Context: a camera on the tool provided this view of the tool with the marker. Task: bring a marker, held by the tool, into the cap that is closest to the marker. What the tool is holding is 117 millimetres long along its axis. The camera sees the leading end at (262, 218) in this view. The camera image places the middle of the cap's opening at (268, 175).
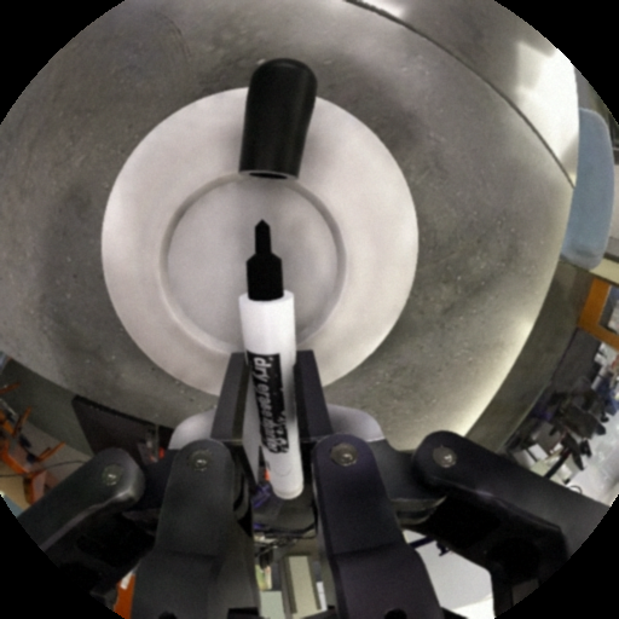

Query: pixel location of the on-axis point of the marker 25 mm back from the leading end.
(267, 309)

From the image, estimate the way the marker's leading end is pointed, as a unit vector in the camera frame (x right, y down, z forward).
[-0.02, -0.94, -0.33]

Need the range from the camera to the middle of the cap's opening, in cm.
7.0 cm

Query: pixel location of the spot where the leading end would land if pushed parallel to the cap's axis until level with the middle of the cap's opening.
(267, 174)

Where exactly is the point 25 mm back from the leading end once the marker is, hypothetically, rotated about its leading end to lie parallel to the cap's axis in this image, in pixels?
(254, 307)

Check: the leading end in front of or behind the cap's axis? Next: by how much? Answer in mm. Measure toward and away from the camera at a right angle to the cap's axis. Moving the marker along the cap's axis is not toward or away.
Can't tell exactly from this view: probably between 7.0 mm in front and 4.0 mm behind. I'd look again from closer, or from another side.

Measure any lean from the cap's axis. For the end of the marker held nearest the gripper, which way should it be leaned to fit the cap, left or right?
left

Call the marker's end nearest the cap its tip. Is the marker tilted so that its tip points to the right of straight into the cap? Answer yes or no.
no

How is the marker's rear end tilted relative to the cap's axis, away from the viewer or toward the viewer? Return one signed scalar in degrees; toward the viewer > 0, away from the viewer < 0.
4
